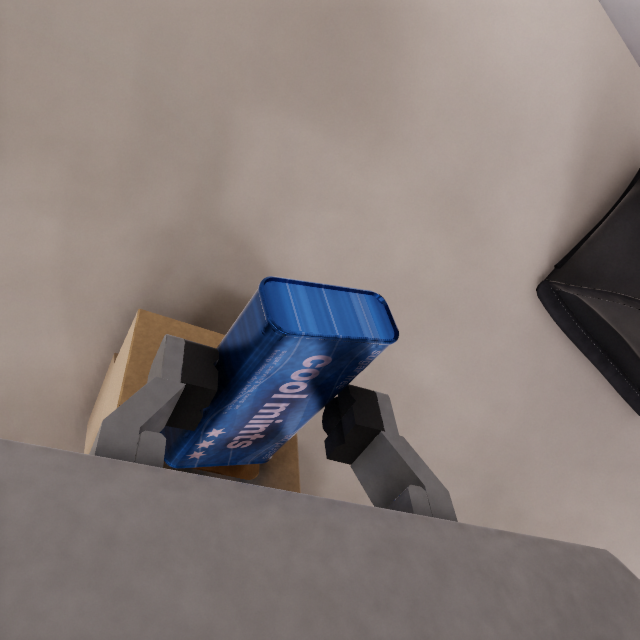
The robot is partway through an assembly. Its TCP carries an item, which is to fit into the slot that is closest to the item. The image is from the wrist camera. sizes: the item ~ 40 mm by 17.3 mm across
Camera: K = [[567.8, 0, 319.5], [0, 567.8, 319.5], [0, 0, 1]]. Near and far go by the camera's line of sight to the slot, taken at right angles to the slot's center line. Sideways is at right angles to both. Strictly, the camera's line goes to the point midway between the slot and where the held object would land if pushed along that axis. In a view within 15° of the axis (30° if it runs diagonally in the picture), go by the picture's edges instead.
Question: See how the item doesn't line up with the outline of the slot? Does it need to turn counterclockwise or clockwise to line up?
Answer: clockwise

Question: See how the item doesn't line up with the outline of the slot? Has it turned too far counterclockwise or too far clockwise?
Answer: counterclockwise

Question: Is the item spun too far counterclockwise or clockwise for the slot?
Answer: Counterclockwise

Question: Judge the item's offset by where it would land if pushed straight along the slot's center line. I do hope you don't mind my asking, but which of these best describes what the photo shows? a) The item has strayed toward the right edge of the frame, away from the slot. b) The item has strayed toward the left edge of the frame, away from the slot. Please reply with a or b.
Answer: a

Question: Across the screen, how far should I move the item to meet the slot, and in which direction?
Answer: 3 mm to the left

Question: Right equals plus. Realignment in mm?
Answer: -3 mm

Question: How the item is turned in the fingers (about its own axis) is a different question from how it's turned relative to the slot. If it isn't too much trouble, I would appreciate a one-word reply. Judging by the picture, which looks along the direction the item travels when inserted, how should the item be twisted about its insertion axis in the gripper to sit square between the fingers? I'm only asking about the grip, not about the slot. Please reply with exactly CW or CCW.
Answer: CW

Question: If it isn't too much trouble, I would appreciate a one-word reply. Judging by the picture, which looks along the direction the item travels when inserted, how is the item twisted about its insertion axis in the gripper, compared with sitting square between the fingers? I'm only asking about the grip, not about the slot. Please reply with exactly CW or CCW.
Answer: CCW

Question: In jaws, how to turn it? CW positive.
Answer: +15°

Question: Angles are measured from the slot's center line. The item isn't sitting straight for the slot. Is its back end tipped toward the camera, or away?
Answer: Toward

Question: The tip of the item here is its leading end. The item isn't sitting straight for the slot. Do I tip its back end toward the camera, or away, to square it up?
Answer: Away

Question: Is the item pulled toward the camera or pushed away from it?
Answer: pushed

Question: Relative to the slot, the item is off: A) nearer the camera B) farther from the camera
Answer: B

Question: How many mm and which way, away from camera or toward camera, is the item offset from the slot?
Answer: 3 mm away from the camera.
